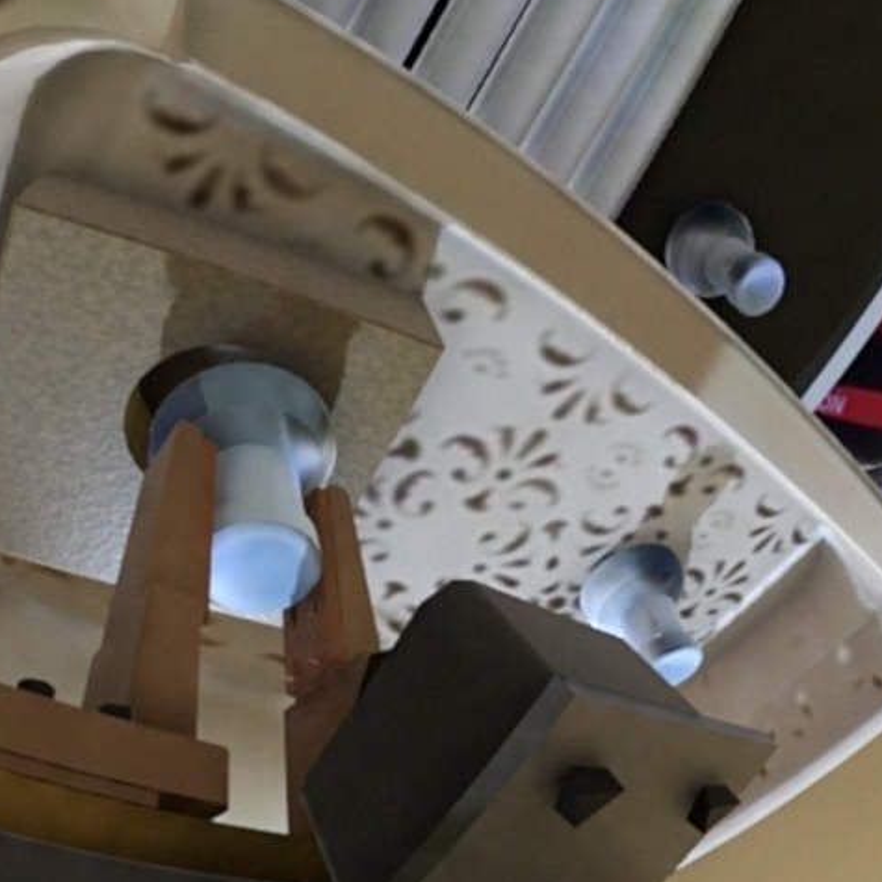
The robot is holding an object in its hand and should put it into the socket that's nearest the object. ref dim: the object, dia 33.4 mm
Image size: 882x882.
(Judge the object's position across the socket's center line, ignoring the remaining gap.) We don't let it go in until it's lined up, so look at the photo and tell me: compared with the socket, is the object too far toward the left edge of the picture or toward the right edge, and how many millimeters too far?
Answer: Toward the right edge, 4 mm

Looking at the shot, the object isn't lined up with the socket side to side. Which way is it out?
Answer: Right

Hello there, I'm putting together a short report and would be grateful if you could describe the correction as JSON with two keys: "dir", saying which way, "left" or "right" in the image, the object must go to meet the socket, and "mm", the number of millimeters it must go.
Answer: {"dir": "left", "mm": 4}

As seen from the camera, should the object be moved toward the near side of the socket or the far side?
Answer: far

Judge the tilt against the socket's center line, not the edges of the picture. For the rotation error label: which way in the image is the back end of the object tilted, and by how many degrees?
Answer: Right, 5°
